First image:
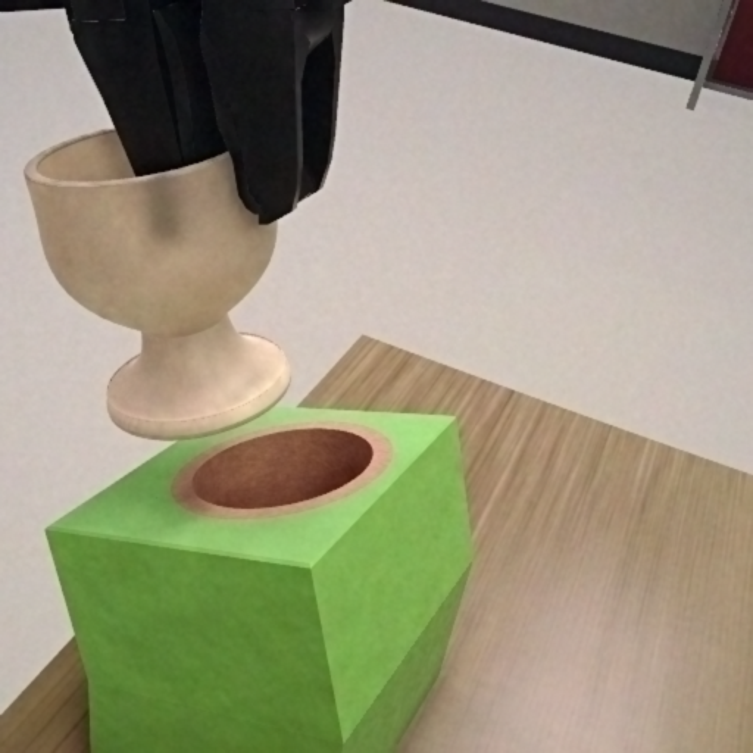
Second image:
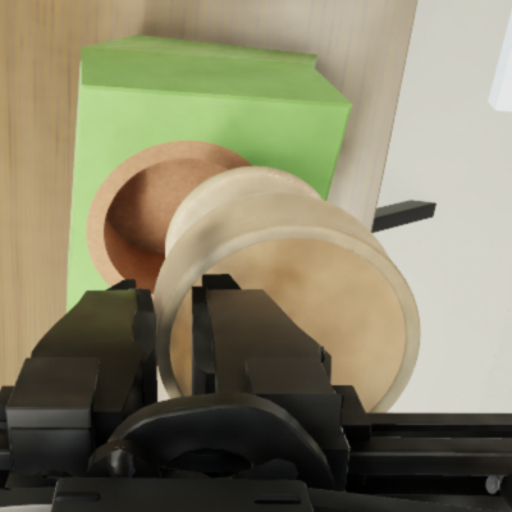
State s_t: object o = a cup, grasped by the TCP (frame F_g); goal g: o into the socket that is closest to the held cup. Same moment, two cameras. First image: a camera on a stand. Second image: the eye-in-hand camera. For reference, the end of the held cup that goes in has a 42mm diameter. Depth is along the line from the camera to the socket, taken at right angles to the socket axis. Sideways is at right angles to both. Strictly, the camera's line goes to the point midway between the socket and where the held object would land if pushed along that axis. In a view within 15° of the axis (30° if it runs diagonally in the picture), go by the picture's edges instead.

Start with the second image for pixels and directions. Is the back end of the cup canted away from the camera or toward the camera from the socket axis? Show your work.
If it were straight, the cup would be seen about 30° from end-on
It's seen about 20° from end-on
Its back end leans 30 - 20 = 10° toward the camera, so its leading end points away from the camera
Answer: Toward

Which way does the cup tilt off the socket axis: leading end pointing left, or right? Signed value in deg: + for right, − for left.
2

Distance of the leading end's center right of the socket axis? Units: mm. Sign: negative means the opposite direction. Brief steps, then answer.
Leading end at (249, 248), socket at (180, 231)
Gap along the axis ≈ 21.0 mm
Pushed straight in, it lands at (234, 213)
Its miss has a component of 56.6 px right
Scale that way ≈ 3.67 px/mm
Offset = 56.6 / 3.67 = 15.4 mm
Answer: 15.4
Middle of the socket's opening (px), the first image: (282, 465)
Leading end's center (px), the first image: (200, 390)
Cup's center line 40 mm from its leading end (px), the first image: (162, 225)
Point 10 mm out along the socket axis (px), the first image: (275, 426)
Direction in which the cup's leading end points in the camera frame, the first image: [0.11, 0.86, 0.49]
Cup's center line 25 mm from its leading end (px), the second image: (262, 285)
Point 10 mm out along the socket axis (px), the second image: (184, 248)
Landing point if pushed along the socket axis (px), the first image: (218, 472)

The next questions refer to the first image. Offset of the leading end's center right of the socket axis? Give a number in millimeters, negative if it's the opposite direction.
-15.0

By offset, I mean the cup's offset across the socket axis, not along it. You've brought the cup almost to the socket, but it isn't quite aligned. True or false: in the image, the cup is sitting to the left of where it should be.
True
